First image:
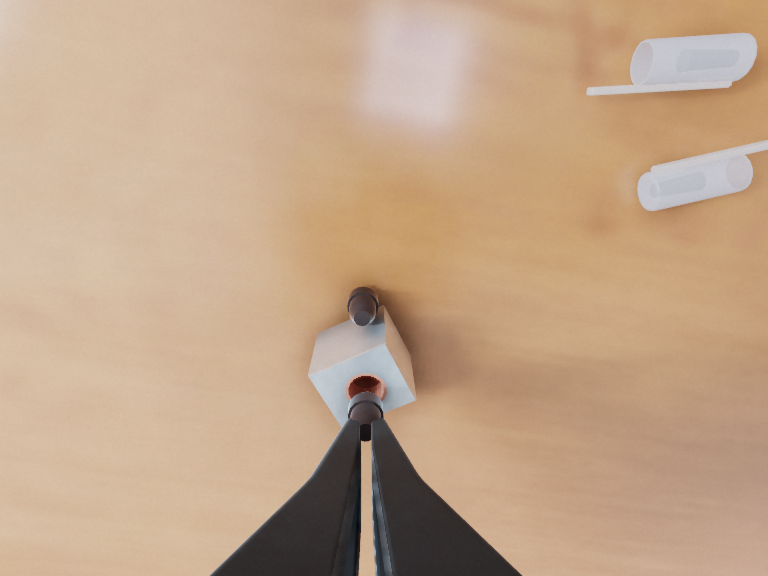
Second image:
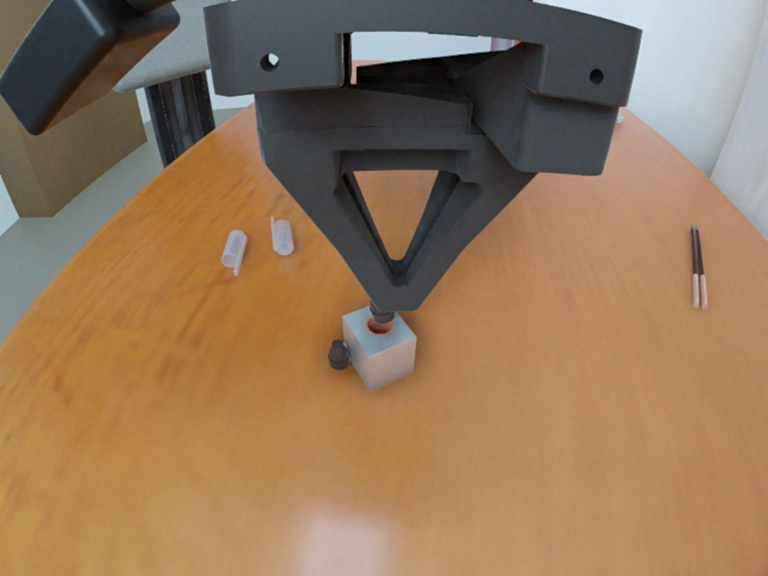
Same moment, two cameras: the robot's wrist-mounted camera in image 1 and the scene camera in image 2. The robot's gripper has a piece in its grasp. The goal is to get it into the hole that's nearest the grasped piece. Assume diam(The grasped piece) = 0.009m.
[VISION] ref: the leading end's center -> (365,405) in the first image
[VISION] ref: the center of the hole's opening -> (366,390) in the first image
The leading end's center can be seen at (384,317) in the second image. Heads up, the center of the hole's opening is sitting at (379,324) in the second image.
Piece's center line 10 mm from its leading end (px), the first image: (365,425)
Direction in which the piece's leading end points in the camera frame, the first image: [-0.03, -0.25, 0.97]
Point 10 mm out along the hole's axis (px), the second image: (379,306)
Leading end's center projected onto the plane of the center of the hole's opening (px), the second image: (384,324)
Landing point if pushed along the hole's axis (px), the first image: (366,395)
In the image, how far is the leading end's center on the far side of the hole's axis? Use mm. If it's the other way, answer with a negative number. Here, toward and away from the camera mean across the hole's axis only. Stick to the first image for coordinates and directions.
1.6
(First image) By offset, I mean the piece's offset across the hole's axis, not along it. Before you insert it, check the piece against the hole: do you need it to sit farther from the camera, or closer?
Closer
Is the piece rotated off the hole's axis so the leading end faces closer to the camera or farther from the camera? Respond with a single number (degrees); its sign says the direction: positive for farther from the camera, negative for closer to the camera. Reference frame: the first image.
9.4
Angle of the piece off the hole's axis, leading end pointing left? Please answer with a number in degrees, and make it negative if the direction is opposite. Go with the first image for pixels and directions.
0.3
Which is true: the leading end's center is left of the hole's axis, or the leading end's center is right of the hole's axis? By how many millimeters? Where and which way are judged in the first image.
0.1 mm right
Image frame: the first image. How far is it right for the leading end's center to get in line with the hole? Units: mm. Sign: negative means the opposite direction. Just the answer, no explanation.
-0.1
